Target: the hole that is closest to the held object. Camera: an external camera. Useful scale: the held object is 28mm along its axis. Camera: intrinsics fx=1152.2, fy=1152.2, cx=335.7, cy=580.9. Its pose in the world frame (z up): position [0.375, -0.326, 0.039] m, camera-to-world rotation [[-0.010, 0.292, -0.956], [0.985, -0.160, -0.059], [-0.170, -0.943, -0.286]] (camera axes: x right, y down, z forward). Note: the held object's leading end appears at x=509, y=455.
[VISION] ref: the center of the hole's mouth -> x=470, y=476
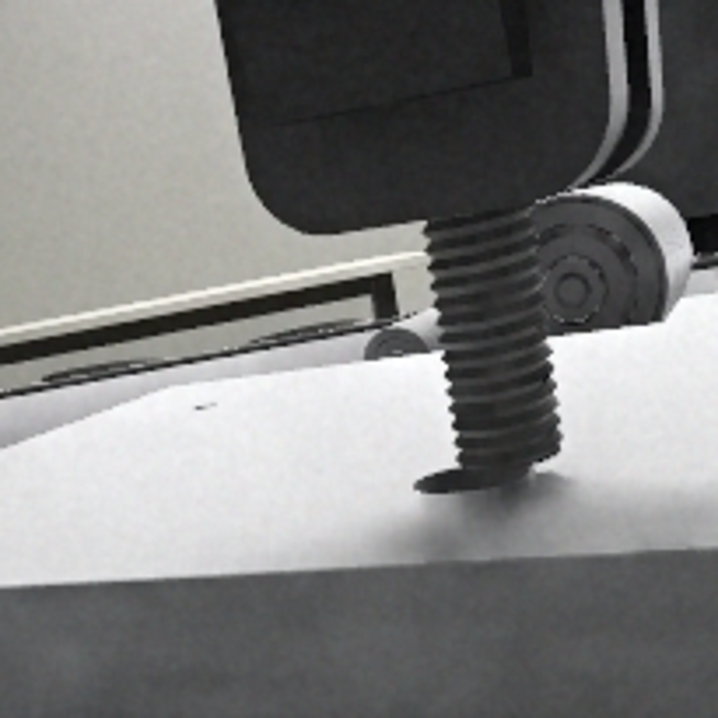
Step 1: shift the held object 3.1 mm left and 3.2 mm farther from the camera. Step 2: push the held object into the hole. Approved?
Not yet. Tilt the held object's rear end 4.3° farther from the camera, pivoting on its bottom. Then make that move, and slide it straight in.

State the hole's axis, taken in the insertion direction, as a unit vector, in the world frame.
[0.00, 0.00, -1.00]

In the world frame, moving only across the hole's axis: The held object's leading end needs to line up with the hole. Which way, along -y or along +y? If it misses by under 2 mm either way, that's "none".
-y

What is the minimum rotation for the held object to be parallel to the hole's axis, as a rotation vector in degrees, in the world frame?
[-1, -4, 0]

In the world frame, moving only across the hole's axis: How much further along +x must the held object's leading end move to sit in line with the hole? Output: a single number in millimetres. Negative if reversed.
-3.4
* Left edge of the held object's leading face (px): x=455, y=463
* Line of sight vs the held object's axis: 73.9°
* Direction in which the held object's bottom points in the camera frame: [0.18, 0.92, 0.36]
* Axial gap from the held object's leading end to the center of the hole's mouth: 1.8 mm
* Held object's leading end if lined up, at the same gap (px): x=467, y=453
